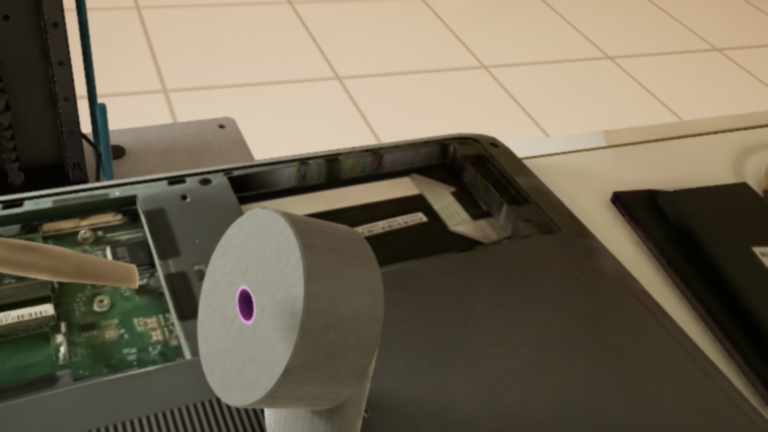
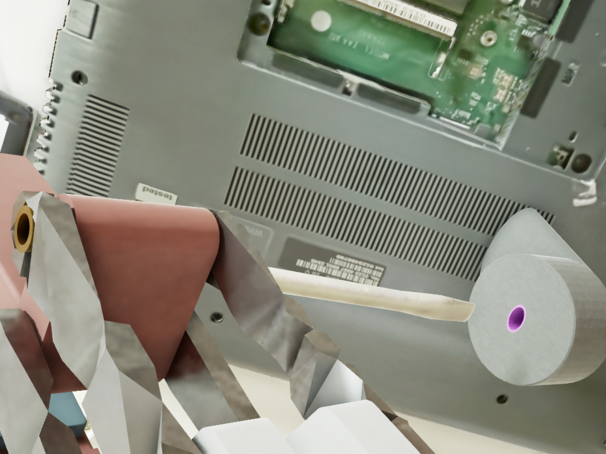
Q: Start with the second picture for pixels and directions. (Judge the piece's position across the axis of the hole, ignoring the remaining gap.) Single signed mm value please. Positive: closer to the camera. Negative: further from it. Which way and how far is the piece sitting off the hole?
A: 3
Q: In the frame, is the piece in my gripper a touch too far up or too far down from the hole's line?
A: up
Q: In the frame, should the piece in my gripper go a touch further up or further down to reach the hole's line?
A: down
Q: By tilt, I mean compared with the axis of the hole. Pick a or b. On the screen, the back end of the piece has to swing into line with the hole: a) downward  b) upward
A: a
